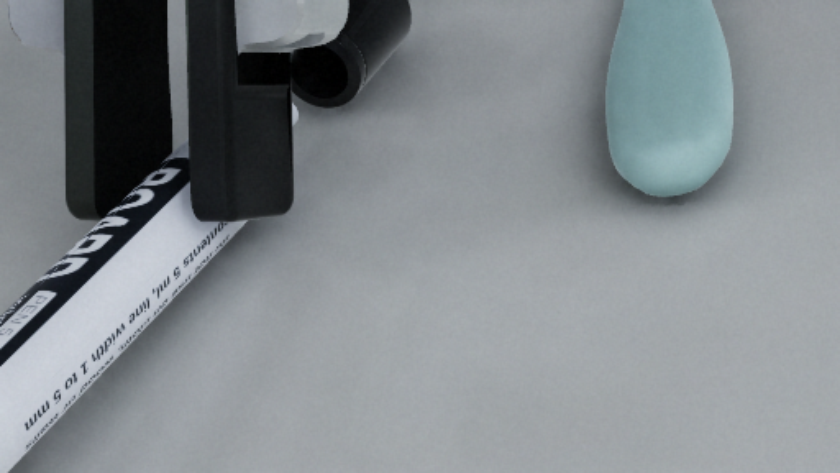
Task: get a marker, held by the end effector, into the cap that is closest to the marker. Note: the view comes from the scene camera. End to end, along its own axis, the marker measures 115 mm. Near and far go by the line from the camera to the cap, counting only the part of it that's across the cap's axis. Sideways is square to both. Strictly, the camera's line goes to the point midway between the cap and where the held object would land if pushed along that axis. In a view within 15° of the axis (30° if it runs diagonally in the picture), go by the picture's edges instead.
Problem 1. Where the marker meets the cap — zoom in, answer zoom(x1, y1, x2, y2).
zoom(230, 10, 400, 180)
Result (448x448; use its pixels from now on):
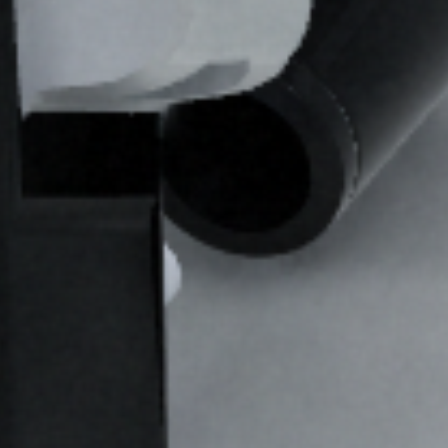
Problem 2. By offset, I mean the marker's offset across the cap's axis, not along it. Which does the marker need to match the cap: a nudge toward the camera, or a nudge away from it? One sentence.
It needs a nudge toward the camera.
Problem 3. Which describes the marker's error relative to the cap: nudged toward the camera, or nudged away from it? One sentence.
It's nudged away from the camera.
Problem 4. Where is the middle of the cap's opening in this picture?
[233, 160]
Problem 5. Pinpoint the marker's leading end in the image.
[151, 261]
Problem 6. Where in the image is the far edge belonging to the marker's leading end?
[133, 286]
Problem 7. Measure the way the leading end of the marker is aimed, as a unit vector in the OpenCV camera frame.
[0.40, -0.48, 0.78]
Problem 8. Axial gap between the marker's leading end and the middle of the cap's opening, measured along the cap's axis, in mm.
6.8 mm
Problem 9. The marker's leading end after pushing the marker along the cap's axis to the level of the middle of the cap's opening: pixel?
[189, 209]
